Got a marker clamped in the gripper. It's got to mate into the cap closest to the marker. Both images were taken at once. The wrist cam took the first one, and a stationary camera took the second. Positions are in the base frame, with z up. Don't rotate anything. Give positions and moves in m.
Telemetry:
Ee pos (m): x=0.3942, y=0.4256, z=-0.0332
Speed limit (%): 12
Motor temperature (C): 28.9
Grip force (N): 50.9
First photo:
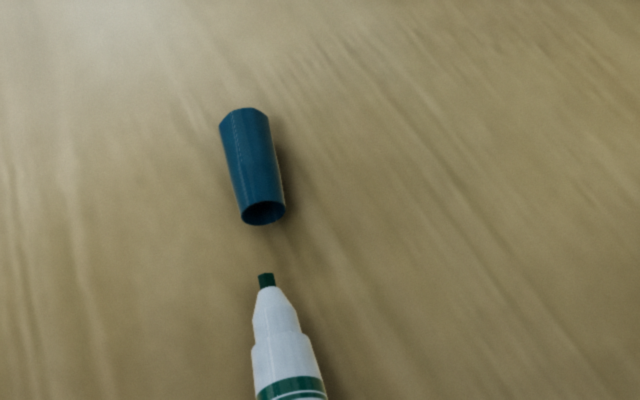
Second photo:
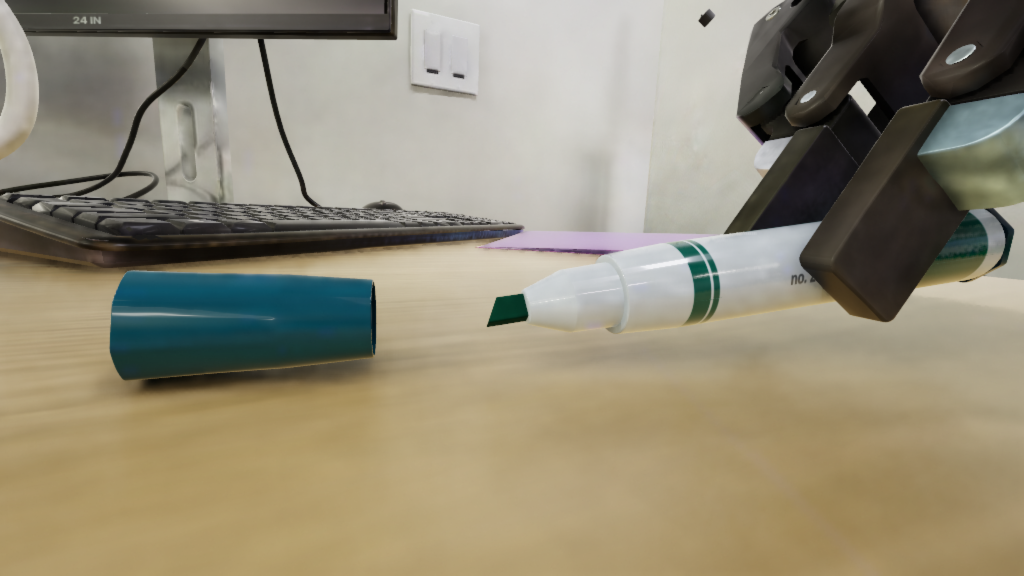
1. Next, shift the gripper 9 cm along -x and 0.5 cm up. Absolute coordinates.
x=0.3042, y=0.4256, z=-0.0282
